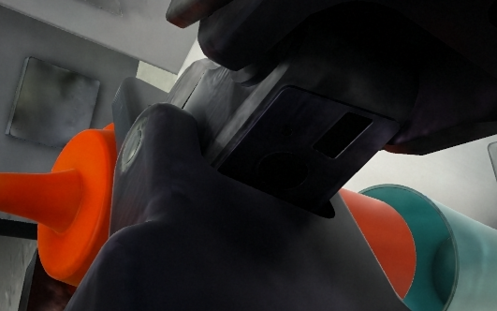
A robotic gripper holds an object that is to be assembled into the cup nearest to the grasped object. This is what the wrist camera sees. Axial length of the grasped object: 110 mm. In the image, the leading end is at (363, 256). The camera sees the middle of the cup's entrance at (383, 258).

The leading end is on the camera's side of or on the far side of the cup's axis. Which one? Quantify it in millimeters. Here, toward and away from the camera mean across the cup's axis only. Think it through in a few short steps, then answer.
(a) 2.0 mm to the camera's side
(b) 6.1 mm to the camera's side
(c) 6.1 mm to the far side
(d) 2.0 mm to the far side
Leading end at (363, 256), cup at (383, 258)
Gap along the axis ≈ 13.5 mm
Pushed straight in, it lands at (388, 260)
Its miss has a component of 5.7 px towards the camera
Scale that way ≈ 2.9 px/mm
Offset = 5.7 / 2.9 = 2.0 mm
So: a
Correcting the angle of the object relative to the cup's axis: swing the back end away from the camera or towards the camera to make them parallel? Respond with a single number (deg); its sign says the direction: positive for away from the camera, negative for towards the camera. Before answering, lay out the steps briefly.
Leading end at (363, 256)
50 mm back along its center line: (236, 232)
If it were straight, that would be at (237, 234)
The difference has a component of 0.7 px away from the camera
At about 2.92 px/mm, that's 0.7 / 2.92 = 0.2 mm
Its back end leans asin(0.2 / 50) = 0° that way
So: 0
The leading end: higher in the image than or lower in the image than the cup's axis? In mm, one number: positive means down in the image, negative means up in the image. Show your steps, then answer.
Leading end at (363, 256), cup at (383, 258)
Gap along the axis ≈ 13.5 mm
Pushed straight in, it lands at (388, 260)
Its miss has a component of 1.1 px down in the image
Scale that way ≈ 3.32 px/mm
Offset = 1.1 / 3.32 = 0.3 mm
So: 0.3
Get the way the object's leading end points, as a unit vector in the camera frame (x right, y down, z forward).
[0.74, 0.27, 0.62]
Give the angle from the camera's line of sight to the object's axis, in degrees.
35
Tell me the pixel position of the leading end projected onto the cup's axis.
(357, 254)
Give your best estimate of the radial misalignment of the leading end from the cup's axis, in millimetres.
2.0
